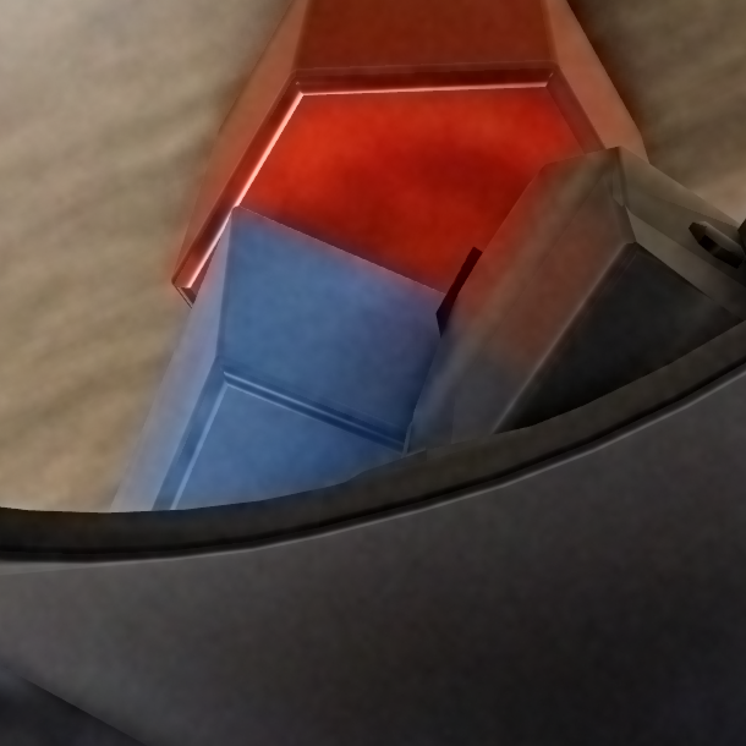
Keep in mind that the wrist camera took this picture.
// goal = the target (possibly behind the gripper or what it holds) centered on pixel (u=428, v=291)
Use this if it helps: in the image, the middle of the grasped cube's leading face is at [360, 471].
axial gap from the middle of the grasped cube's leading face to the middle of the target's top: 31.9 mm
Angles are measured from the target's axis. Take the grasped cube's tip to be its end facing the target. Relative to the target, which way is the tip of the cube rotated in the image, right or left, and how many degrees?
Left, 3.3 degrees
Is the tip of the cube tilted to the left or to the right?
The tip is tilted to the left.
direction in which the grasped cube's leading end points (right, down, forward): [-0.06, -0.45, 0.89]
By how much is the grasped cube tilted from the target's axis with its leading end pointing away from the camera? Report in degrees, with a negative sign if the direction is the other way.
5.9
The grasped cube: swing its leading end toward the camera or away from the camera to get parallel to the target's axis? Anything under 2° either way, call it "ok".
toward
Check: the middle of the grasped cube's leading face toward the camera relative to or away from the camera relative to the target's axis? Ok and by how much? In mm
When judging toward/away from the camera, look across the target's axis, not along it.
0.2 mm toward
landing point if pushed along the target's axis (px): [373, 286]
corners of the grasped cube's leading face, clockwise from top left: [235, 201], [645, 376], [469, 704], [85, 562]
